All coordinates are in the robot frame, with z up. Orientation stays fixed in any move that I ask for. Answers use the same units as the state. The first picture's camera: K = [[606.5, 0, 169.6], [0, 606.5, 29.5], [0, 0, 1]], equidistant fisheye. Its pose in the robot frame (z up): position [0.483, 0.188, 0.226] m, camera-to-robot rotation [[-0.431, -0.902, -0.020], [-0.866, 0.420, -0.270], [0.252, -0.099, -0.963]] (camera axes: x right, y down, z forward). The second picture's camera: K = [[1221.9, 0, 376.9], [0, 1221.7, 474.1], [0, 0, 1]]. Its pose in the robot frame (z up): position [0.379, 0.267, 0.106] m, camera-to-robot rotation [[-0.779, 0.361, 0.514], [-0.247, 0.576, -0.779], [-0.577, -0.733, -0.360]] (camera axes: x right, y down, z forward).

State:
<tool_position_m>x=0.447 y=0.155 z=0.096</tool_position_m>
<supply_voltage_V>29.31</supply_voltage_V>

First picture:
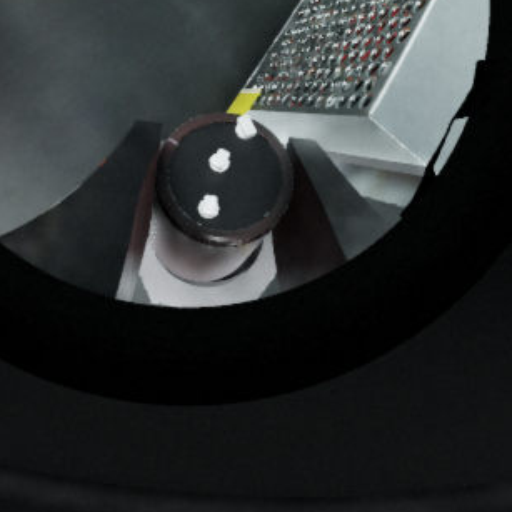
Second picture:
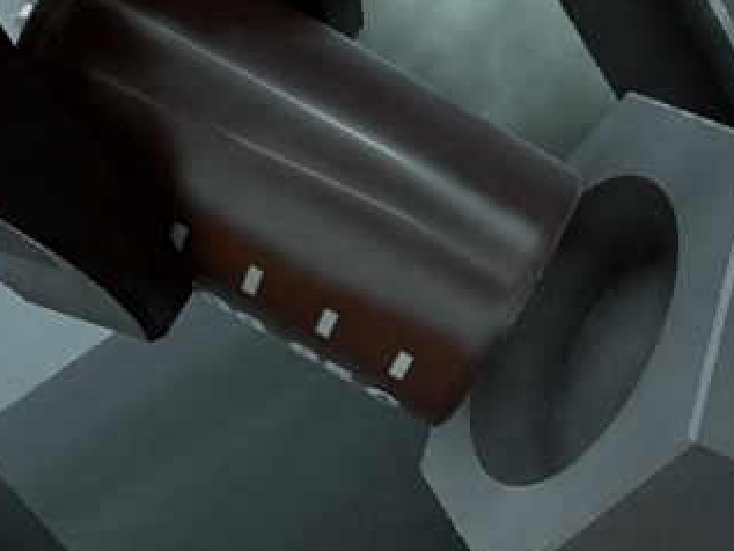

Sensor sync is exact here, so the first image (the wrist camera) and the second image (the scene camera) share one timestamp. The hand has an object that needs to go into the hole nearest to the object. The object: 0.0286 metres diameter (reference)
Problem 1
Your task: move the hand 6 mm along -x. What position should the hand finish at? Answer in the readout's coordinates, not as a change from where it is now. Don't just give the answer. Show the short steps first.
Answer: Now at x=0.447 y=0.155 z=0.096
Move by x=-0.006 y=0.000 z=0.000
x: 0.447 - 0.006 = 0.441
y: 0.155 + 0.000 = 0.155
z: 0.096 + 0.000 = 0.096
Final answer: x=0.441 y=0.155 z=0.096
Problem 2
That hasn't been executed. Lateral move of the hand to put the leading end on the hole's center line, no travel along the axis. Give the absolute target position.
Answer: x=0.447 y=0.155 z=0.096
